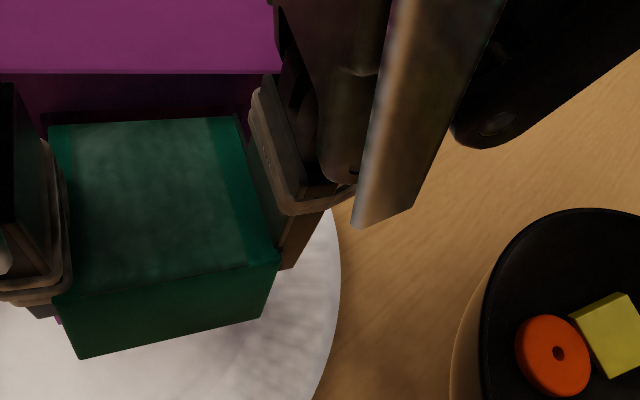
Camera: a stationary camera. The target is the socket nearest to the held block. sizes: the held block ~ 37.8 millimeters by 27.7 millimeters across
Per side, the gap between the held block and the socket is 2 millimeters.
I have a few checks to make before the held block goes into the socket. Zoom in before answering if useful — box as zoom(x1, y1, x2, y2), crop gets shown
zoom(0, 30, 370, 400)
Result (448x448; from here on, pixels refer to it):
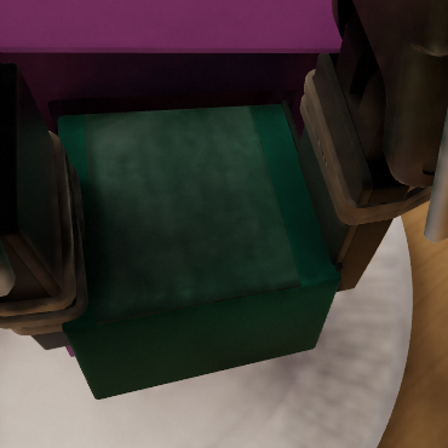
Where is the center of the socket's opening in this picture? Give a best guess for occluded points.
(182, 149)
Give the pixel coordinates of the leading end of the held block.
(182, 156)
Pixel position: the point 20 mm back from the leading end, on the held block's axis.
(198, 241)
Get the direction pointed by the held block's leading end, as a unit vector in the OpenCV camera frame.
[-0.33, -0.79, 0.52]
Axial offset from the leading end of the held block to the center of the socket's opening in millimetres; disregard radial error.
4 mm
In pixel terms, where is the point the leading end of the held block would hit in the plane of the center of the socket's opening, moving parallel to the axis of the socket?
(180, 142)
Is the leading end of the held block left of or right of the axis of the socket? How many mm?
0 mm
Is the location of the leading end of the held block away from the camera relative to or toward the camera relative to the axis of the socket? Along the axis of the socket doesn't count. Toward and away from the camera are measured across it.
Toward
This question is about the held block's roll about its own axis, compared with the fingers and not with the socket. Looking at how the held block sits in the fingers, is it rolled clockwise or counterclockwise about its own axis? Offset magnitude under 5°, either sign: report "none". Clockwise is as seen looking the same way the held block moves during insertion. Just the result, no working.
none
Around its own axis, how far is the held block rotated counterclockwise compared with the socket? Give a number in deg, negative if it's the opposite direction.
+1
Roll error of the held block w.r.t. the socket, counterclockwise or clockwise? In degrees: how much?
1° counterclockwise
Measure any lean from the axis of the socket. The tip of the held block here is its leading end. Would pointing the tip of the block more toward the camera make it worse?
No
